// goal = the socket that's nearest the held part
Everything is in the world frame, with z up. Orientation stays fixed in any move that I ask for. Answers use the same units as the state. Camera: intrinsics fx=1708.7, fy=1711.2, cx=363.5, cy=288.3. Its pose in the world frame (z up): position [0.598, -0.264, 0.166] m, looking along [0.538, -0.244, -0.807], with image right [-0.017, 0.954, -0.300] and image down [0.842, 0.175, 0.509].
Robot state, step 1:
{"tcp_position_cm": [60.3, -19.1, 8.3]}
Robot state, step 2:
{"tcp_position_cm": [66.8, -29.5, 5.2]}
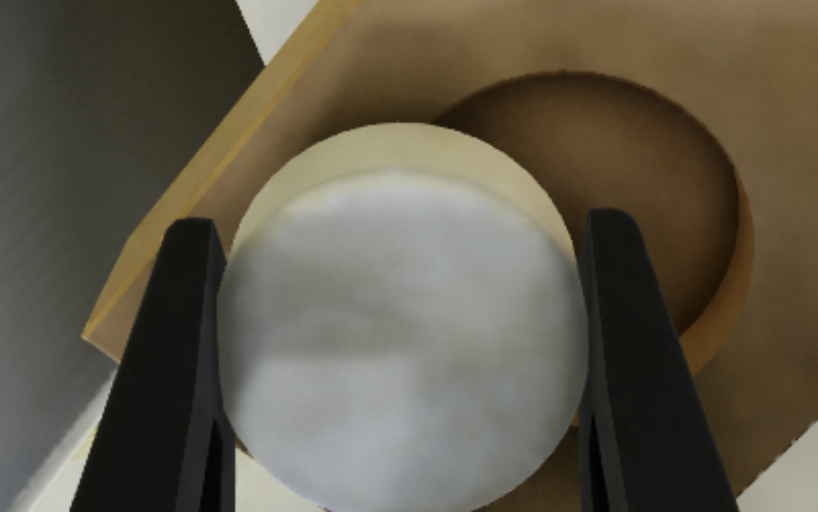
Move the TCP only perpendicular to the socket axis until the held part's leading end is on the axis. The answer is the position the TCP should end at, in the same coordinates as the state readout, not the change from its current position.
[66.6, -28.2, 4.8]
